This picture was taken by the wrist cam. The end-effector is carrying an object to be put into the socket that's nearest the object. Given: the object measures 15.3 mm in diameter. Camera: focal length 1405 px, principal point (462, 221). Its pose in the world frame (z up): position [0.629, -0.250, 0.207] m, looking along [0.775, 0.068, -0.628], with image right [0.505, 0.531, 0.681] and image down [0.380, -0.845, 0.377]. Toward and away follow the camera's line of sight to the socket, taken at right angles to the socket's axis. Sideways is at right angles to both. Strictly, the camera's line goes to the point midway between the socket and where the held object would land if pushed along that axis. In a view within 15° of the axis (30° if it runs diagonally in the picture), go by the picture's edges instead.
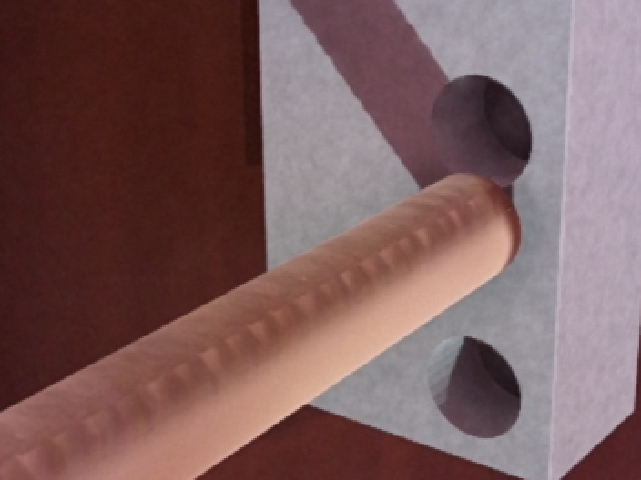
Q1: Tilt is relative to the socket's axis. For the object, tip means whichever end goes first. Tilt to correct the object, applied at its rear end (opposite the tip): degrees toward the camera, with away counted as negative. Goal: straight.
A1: -2°

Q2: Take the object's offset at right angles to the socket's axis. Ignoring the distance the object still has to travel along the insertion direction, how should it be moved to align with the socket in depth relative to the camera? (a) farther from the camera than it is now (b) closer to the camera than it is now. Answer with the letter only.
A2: b

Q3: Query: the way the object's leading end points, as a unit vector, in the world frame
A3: [0.77, 0.57, -0.28]

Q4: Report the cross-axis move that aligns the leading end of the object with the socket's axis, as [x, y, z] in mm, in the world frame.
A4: [-7.8, 8.8, -3.3]

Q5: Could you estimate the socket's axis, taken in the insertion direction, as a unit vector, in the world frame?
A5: [0.77, 0.59, -0.25]

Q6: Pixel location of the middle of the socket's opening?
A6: (480, 132)

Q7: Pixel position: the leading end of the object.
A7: (473, 224)

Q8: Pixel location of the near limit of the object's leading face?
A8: (514, 204)

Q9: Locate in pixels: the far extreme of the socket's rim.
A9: (438, 155)

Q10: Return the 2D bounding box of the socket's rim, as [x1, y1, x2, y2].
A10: [430, 74, 531, 189]

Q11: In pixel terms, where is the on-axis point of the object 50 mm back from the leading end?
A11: (252, 356)

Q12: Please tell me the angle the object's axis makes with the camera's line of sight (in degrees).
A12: 35°

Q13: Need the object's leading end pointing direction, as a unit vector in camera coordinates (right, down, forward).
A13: [0.50, -0.30, 0.81]

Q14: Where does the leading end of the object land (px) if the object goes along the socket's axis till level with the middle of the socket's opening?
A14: (490, 214)
